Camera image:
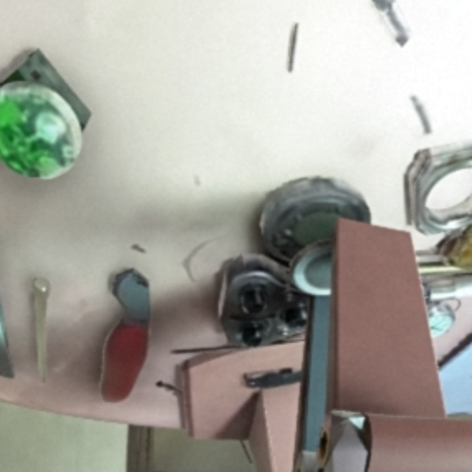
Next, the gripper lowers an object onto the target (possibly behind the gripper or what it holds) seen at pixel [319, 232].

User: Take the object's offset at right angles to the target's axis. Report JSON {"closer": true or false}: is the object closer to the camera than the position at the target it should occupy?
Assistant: {"closer": false}
